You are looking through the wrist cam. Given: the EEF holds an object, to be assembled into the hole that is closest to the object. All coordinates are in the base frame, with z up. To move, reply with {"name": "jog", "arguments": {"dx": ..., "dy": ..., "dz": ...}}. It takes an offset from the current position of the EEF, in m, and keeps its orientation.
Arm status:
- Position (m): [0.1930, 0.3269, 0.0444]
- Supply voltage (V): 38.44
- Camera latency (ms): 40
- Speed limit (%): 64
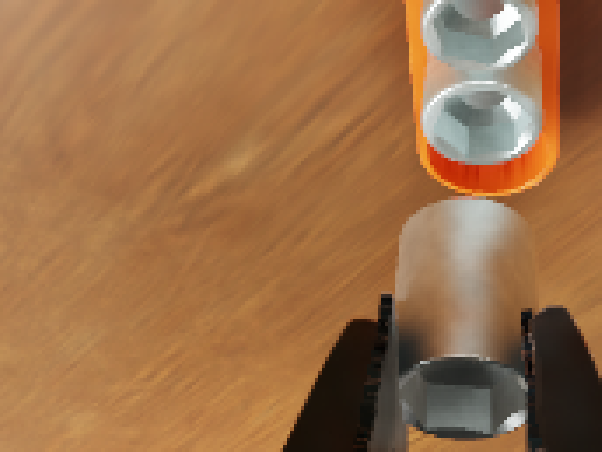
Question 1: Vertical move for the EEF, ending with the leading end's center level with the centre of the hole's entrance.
{"name": "jog", "arguments": {"dx": 0.0000, "dy": 0.0000, "dz": -0.0180}}
